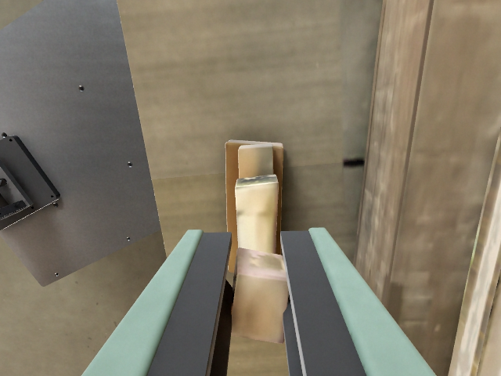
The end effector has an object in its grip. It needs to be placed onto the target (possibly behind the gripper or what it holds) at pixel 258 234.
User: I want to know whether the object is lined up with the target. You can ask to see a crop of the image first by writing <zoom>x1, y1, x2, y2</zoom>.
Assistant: <zoom>100, 136, 340, 376</zoom>
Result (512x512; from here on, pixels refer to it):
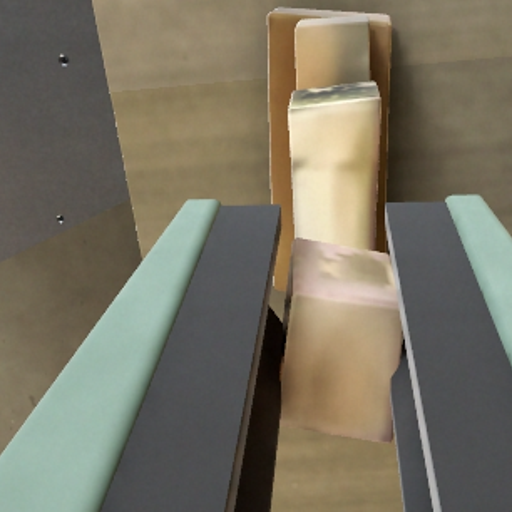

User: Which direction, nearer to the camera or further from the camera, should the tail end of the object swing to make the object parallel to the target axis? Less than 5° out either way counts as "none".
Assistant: none

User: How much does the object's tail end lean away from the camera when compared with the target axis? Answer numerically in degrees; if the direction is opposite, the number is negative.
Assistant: 0

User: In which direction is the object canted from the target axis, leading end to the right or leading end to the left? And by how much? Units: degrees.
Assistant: 0°

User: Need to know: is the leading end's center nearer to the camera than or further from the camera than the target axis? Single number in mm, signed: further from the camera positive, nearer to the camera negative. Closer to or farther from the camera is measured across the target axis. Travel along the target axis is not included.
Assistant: -5.5

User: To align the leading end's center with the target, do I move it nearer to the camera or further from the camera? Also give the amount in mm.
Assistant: Further, 5.5 mm

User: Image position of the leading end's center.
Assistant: [338, 309]

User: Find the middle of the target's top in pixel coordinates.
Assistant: [337, 210]

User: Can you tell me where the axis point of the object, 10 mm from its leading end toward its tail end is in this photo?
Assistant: [339, 358]

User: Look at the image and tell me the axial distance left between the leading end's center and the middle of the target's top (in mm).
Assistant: 42.6 mm

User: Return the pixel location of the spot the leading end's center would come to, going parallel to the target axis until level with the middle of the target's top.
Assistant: [337, 185]
